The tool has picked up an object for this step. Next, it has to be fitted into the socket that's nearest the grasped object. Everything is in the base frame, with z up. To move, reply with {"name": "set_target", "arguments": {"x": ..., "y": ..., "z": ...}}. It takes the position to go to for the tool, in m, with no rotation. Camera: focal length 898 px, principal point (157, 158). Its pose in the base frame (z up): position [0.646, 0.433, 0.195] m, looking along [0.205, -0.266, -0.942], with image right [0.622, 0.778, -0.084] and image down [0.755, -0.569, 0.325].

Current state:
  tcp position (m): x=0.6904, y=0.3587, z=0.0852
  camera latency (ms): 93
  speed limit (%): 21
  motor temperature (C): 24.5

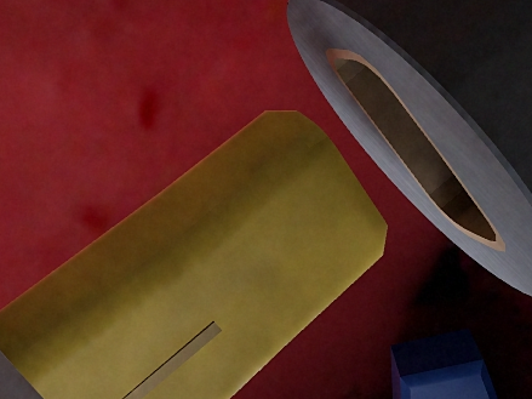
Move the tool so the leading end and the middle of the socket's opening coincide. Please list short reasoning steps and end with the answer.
Now at x=0.6904, y=0.3587, z=0.0852
Move by x=0.0021, y=0.0097, z=0.0033
x: 0.6904 + 0.0021 = 0.6925
y: 0.3587 + 0.0097 = 0.3684
z: 0.0852 + 0.0033 = 0.0885
Answer: {"name": "set_target", "arguments": {"x": 0.6925, "y": 0.3684, "z": 0.0885}}

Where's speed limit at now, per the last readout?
21%
